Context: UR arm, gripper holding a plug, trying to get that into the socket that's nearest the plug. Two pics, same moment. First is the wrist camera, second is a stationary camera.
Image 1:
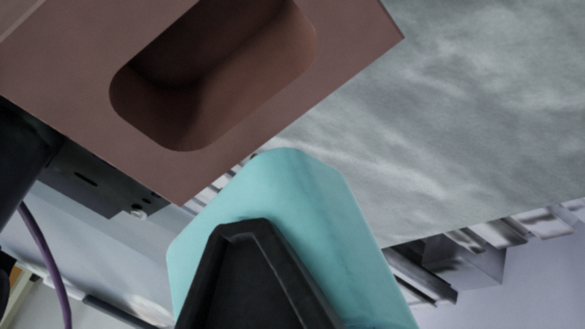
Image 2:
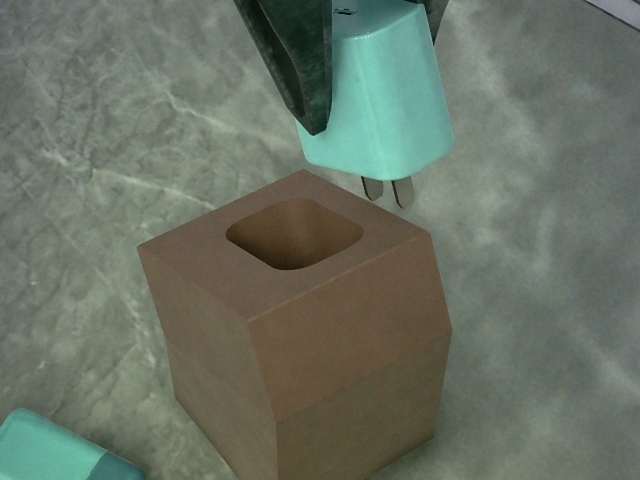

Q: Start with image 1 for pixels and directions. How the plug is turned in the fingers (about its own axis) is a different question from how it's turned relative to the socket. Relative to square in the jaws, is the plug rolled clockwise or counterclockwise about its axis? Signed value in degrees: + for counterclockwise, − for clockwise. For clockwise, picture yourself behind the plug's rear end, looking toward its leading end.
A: 11
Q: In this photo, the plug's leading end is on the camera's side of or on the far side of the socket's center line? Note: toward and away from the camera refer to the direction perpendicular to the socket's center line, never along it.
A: far side
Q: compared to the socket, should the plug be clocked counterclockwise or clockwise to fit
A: clockwise
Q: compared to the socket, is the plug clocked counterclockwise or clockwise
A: counterclockwise
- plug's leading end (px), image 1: (241, 174)
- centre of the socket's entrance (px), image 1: (215, 71)
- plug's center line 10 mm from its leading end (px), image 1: (250, 202)
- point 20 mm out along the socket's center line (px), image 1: (234, 129)
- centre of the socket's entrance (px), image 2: (293, 232)
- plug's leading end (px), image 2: (392, 202)
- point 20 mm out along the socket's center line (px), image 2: (276, 170)
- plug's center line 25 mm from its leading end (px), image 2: (372, 122)
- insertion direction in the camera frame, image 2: [0.23, 0.87, 0.44]
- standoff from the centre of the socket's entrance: 2.5 mm
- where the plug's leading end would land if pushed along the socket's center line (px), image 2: (393, 210)
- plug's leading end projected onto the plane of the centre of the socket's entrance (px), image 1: (239, 167)
